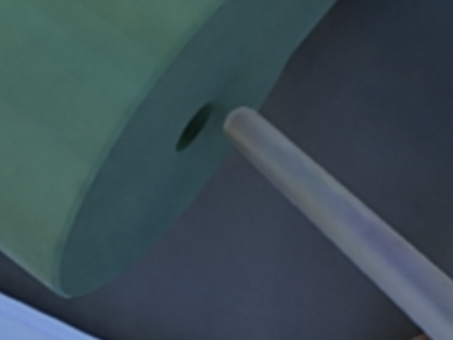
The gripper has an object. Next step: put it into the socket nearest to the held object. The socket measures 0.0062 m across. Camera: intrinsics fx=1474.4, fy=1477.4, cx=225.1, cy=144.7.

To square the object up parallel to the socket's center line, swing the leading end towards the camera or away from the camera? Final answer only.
towards

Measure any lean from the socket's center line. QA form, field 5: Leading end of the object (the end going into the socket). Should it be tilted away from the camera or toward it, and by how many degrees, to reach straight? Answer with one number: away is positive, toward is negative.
-8°

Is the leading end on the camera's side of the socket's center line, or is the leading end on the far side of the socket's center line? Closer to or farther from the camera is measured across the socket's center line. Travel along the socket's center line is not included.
far side

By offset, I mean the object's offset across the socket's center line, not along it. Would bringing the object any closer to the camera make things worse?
No

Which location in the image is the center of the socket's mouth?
x=194, y=126

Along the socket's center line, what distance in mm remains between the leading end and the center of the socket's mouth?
1.7 mm

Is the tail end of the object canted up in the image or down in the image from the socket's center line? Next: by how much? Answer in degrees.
6° down

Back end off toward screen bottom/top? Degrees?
Toward screen bottom, 6°

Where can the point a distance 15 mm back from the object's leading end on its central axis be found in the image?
x=335, y=211
